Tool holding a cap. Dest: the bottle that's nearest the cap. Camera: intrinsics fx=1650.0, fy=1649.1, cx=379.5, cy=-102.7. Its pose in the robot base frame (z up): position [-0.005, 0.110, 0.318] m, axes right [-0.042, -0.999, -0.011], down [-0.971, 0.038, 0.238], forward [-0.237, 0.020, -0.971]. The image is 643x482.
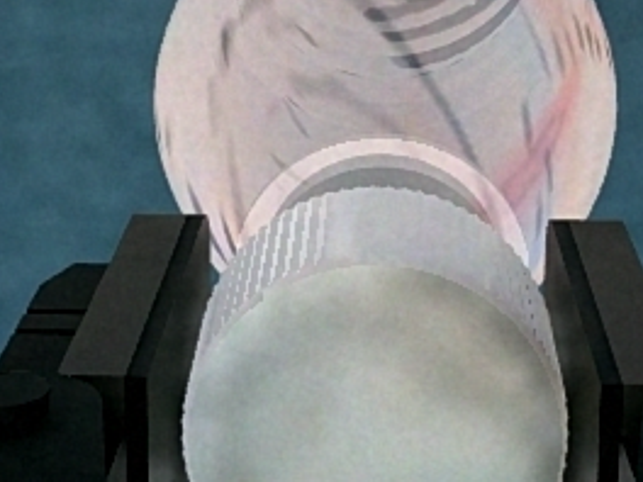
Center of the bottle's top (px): (381, 278)
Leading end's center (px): (376, 353)
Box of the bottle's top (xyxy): [233, 141, 528, 411]
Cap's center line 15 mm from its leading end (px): (375, 429)
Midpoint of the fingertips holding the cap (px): (375, 341)
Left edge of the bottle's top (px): (231, 275)
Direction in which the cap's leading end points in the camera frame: [0.01, -0.15, 0.99]
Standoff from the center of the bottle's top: 24.0 mm
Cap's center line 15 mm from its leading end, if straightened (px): (374, 444)
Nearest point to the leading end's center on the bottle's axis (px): (378, 397)
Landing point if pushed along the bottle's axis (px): (379, 240)

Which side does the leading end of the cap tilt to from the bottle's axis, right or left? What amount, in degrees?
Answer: 0°

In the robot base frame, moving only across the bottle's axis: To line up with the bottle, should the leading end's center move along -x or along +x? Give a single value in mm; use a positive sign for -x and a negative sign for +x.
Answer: 4.5

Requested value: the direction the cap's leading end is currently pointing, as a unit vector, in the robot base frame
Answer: [-0.09, 0.01, -1.00]

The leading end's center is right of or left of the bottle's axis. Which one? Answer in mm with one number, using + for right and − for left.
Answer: -0.3

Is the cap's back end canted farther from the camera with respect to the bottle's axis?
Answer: No

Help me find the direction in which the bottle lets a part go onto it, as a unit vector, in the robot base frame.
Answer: [0.00, 0.00, -1.00]

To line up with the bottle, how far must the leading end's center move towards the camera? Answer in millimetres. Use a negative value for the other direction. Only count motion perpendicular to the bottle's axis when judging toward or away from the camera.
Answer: -4.5

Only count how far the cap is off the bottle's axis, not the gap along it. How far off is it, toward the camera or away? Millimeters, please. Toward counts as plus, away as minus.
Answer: +4.5 mm
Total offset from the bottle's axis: 4.5 mm
